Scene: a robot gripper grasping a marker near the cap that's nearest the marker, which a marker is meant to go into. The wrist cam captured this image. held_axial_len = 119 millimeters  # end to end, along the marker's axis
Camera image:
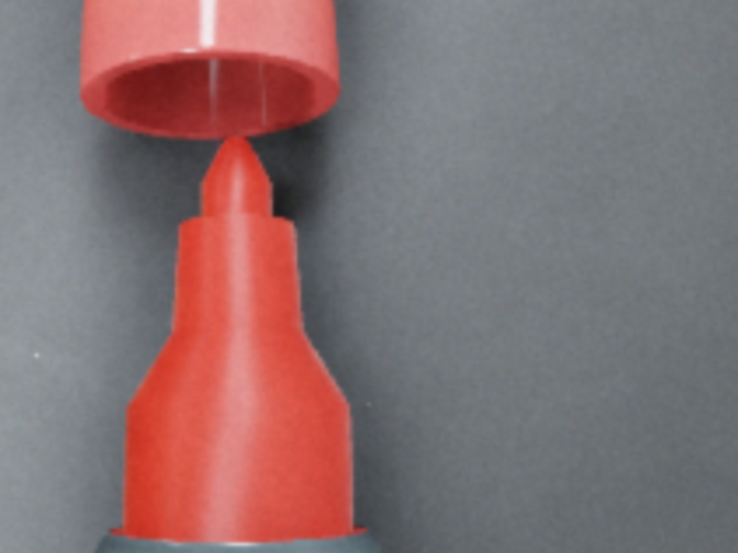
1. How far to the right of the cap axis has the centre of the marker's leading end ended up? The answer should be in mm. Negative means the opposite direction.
1.7
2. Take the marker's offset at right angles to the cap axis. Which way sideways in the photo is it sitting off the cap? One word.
right
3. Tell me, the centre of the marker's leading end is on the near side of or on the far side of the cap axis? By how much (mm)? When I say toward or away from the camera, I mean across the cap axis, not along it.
0.2 mm to the near side
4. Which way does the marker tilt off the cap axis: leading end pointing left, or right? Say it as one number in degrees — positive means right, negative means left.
1
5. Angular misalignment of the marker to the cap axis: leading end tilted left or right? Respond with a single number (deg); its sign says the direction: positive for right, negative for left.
1
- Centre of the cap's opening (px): [210, 100]
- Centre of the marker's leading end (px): [235, 136]
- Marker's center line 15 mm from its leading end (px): [237, 358]
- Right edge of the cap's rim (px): [320, 97]
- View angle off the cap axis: 70°
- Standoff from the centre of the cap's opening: 2.7 mm
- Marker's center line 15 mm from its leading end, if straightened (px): [241, 358]
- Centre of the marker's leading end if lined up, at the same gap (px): [210, 138]
